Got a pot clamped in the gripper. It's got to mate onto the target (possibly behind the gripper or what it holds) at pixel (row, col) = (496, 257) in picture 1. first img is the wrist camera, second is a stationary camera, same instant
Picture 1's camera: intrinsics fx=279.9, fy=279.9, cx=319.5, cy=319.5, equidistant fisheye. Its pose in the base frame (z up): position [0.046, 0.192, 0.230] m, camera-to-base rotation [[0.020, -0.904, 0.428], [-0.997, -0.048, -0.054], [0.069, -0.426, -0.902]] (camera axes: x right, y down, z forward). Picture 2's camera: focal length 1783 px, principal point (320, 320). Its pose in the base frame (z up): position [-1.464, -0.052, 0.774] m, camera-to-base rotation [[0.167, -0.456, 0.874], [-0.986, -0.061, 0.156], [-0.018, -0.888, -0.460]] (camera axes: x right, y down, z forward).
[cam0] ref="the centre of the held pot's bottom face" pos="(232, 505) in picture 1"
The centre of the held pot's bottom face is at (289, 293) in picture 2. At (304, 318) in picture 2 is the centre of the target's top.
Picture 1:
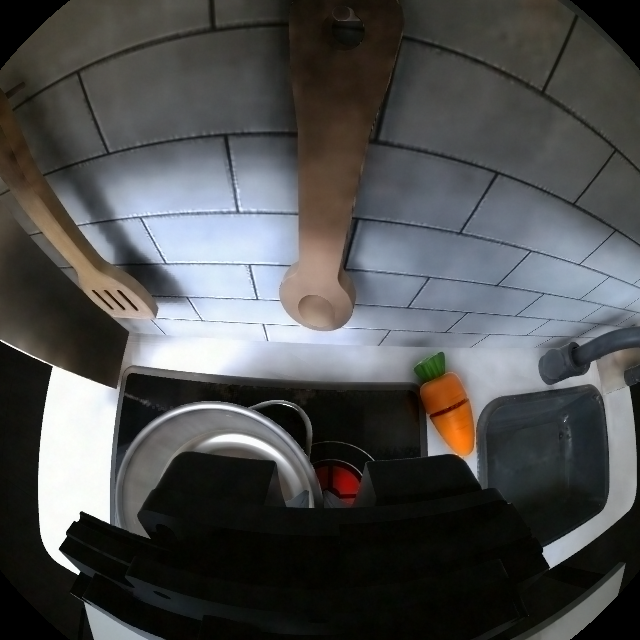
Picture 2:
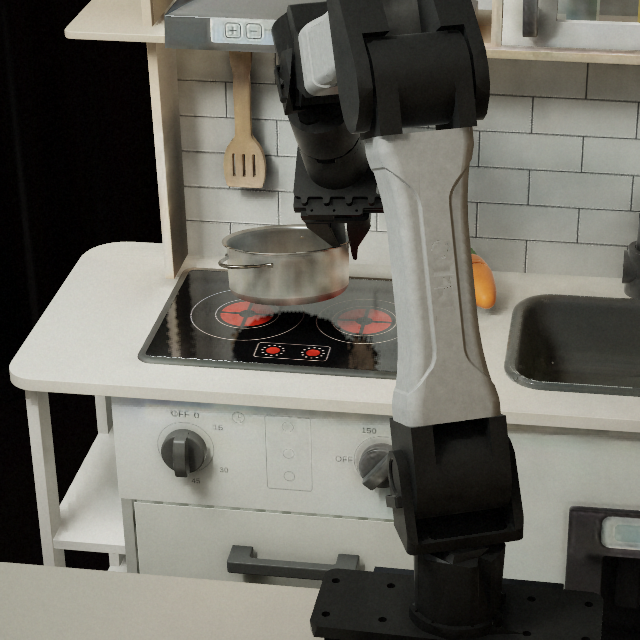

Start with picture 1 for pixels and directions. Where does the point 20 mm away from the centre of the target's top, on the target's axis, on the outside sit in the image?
(253, 501)

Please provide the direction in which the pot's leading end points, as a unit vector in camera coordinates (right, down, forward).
[-0.02, 0.60, 0.80]

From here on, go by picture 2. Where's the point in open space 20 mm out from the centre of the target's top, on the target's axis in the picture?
(304, 299)

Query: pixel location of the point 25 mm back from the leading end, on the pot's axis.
(288, 267)

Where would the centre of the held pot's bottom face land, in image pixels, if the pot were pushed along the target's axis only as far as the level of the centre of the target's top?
(290, 319)

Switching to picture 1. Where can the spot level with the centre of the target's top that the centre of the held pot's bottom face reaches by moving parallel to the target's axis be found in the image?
(240, 498)

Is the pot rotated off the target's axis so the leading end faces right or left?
Right

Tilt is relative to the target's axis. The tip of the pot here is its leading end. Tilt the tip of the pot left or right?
Left

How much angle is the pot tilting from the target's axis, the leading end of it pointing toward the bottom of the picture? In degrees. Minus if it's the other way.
12

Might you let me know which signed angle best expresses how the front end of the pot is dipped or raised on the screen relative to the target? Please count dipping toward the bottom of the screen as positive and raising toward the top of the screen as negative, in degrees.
+12°

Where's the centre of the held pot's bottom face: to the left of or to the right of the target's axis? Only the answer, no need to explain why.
Left

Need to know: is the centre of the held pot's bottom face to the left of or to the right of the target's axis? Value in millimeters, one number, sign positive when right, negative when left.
-13

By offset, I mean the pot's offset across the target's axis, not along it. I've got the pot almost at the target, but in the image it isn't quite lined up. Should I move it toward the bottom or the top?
top

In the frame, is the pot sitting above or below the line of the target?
Below
